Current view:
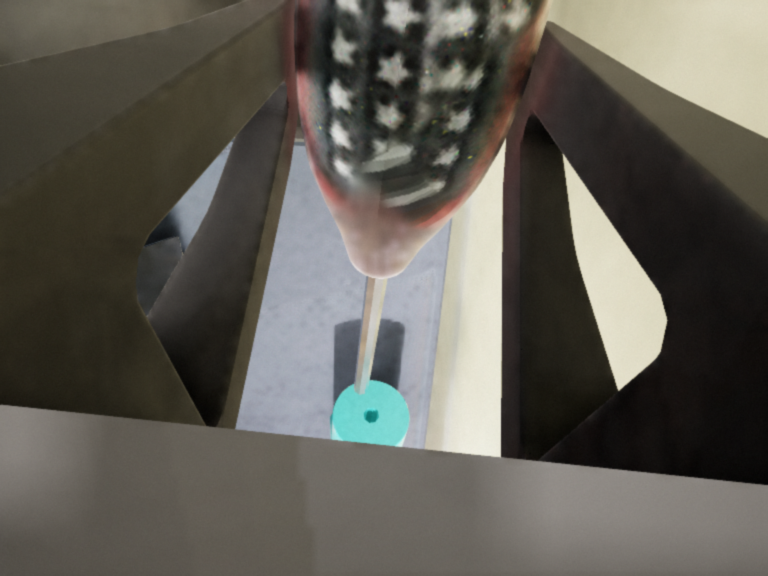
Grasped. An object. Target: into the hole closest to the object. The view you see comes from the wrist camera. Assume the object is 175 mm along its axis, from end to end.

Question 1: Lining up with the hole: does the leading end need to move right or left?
Right
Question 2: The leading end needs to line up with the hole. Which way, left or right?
Right
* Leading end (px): (360, 388)
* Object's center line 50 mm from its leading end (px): (370, 326)
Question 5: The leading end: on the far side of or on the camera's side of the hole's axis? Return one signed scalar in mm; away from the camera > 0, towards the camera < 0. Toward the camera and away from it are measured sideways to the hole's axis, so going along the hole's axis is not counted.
-1.7
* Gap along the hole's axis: 26.8 mm
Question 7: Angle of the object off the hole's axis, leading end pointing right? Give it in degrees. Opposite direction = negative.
-0.7
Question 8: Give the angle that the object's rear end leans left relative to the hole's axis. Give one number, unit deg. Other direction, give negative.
-0.7
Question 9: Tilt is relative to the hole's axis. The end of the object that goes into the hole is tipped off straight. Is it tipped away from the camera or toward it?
away
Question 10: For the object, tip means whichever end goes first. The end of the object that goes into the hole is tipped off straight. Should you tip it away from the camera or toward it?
toward
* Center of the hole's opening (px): (371, 415)
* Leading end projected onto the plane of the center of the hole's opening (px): (357, 417)
